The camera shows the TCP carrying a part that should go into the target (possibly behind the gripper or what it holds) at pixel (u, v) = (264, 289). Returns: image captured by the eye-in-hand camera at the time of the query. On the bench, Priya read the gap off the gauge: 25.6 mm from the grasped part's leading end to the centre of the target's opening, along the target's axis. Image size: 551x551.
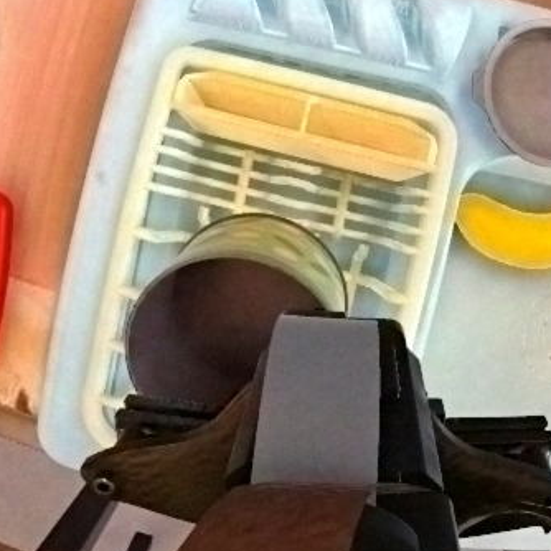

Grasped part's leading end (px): (256, 300)
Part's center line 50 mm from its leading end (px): (235, 354)
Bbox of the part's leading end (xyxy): [168, 212, 347, 381]
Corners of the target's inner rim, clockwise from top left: (176, 58), (447, 123), (354, 497), (92, 433)
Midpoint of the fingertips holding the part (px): (336, 355)
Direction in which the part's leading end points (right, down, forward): [0.04, -0.04, 1.00]
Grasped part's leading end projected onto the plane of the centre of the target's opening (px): (260, 290)
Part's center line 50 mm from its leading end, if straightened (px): (247, 328)

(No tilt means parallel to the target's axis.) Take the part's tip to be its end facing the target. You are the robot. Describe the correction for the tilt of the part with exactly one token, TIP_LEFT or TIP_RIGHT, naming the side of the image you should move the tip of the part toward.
TIP_LEFT

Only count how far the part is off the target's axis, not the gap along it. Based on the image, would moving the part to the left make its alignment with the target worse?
Yes

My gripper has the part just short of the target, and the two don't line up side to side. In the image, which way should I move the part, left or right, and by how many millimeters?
Right, 1.8 mm

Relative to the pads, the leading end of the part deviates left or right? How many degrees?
Left, 1°

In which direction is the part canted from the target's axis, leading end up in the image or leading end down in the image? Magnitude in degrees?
Up, 9°
